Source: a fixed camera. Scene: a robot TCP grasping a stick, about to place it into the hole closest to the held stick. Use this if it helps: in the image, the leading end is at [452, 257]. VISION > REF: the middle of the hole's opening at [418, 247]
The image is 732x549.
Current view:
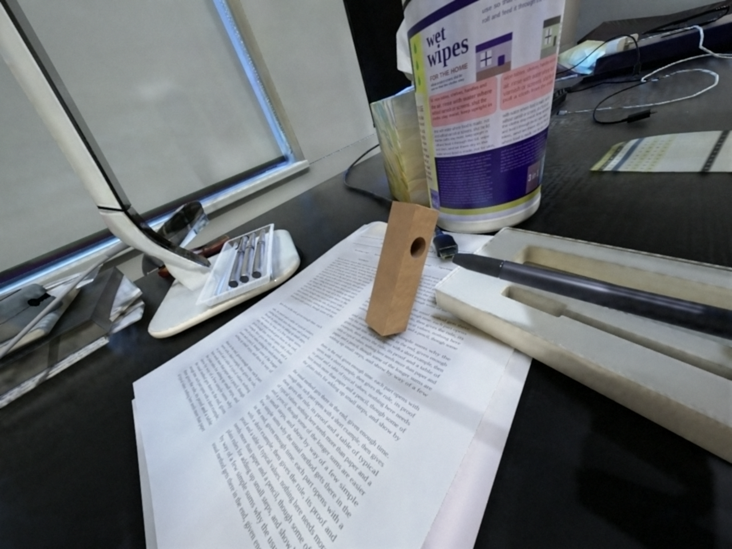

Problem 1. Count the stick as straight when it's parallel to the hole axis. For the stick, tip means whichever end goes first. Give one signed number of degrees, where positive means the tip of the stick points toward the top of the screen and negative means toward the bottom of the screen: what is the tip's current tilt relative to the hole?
-4

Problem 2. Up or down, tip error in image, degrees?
Down 4°

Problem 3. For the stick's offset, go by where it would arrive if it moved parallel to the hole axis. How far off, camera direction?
10.0 mm too close to the camera.

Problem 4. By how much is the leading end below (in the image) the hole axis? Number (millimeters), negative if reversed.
-0.6

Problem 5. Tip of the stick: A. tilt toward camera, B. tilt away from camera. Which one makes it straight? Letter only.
B
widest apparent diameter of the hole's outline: 23 px
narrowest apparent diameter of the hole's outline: 14 px
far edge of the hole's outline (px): [424, 249]
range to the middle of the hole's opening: 14.7 cm
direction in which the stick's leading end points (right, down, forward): [-0.76, -0.28, 0.58]

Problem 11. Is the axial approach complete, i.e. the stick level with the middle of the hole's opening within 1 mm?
no
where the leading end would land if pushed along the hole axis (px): [407, 243]
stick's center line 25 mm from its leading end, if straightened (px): [506, 274]
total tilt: 14°
